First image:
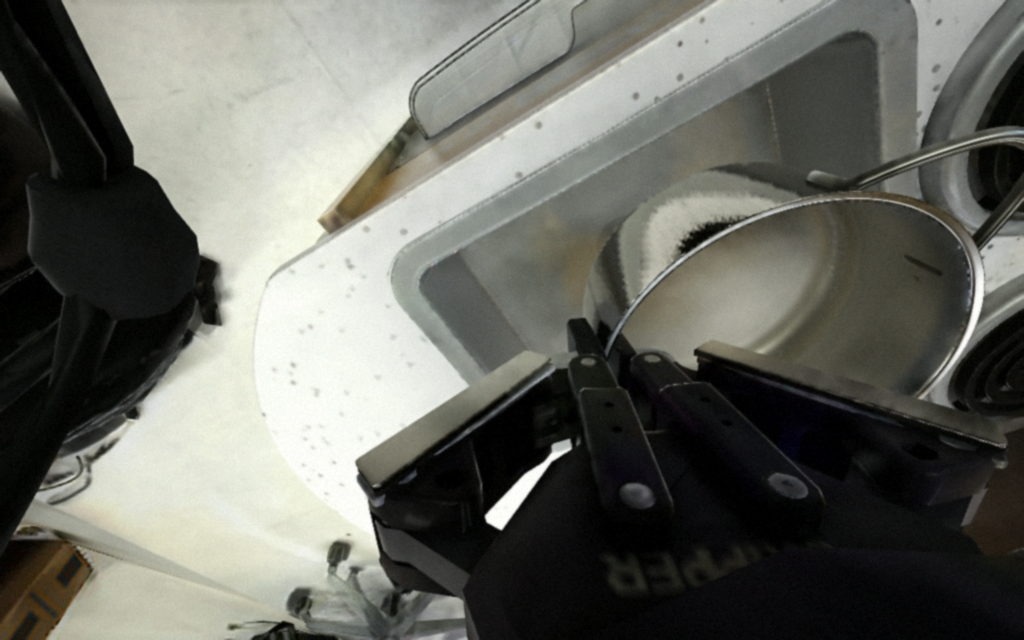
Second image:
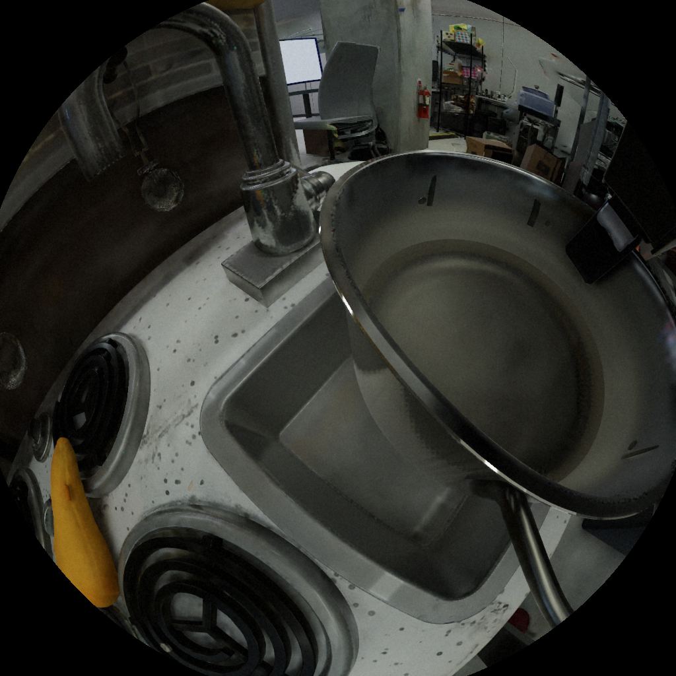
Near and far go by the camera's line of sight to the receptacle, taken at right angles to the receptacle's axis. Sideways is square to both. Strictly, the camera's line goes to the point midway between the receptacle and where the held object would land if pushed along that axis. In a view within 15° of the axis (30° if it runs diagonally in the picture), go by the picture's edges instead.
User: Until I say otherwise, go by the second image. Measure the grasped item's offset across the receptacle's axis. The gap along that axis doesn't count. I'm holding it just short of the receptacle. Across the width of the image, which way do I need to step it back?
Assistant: To the left.
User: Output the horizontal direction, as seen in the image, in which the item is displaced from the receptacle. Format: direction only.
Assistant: right
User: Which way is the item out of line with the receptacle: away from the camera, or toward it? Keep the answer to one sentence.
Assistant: It is out of line toward the camera.
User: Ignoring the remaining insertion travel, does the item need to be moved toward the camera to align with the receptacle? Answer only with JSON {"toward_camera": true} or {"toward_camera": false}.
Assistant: {"toward_camera": false}
